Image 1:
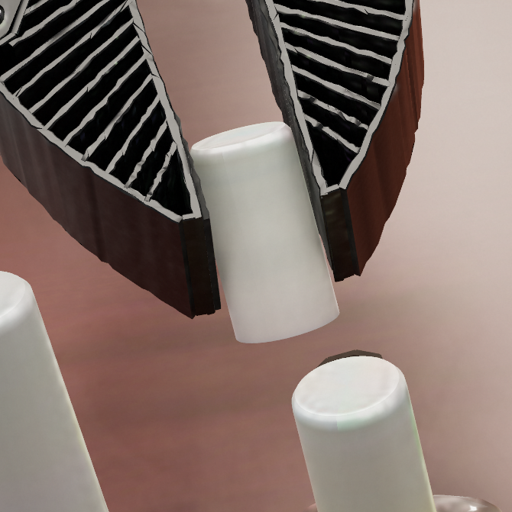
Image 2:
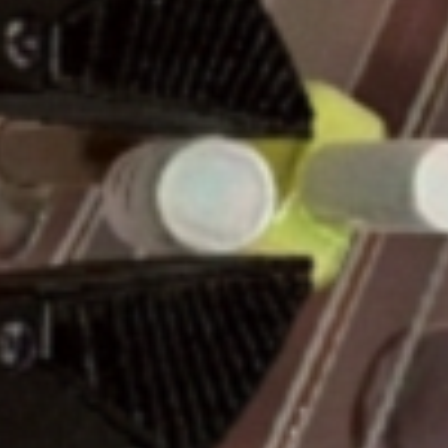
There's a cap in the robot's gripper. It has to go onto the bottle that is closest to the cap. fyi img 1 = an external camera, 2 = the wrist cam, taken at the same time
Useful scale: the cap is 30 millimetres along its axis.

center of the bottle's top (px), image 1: (347, 371)
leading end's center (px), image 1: (287, 325)
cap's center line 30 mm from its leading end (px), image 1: (238, 135)
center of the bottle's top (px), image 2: (114, 148)
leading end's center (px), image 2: (160, 197)
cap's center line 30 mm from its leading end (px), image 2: (216, 195)
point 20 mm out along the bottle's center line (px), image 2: (186, 146)
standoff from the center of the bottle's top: 11.5 mm
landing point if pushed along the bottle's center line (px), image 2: (120, 196)
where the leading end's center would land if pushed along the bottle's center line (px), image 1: (303, 388)
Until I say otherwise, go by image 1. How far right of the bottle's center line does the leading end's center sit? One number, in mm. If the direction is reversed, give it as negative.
-7.3
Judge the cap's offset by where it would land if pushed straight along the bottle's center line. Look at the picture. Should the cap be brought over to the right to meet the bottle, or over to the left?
right
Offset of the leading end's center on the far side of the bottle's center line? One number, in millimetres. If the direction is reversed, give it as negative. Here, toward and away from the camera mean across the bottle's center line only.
-1.7
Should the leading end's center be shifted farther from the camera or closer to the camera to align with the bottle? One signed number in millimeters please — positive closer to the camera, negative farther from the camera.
-1.7
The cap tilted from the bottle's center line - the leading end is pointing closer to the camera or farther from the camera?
closer
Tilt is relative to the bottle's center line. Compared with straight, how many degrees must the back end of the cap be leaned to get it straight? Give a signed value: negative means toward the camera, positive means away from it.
-17°
